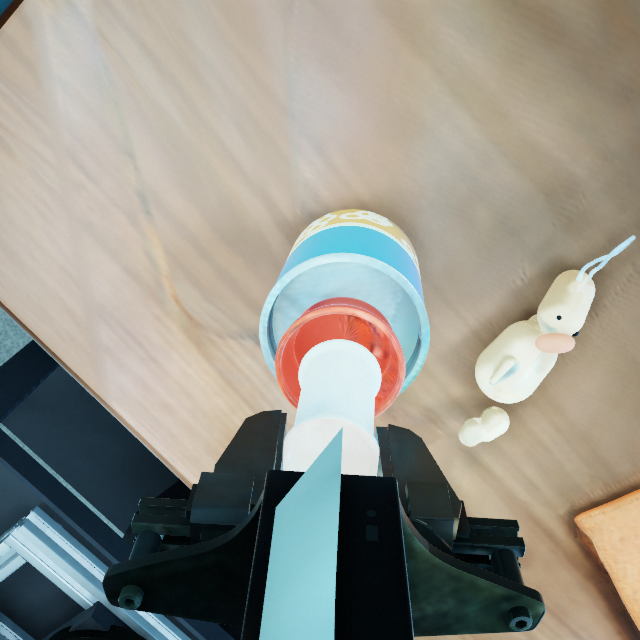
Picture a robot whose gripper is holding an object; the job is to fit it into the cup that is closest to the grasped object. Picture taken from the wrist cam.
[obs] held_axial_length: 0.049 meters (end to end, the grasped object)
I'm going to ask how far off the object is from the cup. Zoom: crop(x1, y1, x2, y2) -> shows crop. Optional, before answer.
crop(220, 280, 460, 520)
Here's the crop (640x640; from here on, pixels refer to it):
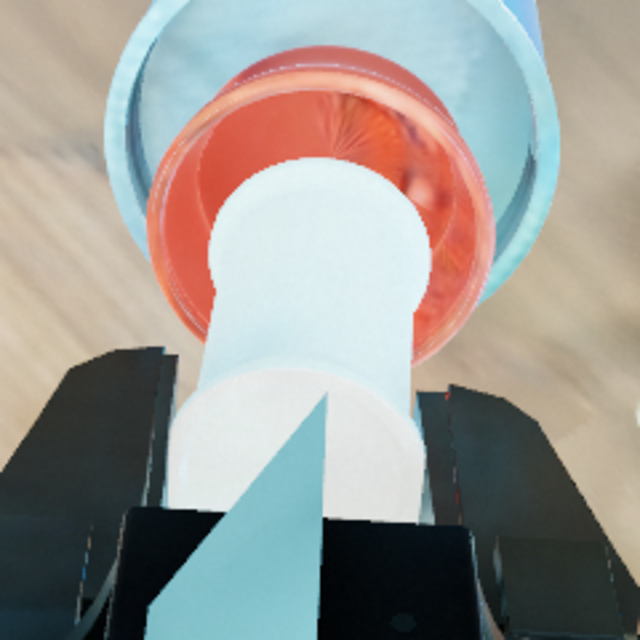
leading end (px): x=319, y=253
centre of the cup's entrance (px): x=318, y=239
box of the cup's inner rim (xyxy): [161, 91, 478, 377]
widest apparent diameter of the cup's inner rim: 317 px
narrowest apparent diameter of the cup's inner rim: 283 px
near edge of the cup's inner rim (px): x=339, y=92
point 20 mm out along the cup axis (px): x=308, y=308
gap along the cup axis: 4.9 mm
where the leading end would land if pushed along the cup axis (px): x=322, y=238

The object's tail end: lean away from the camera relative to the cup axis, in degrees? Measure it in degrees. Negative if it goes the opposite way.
4
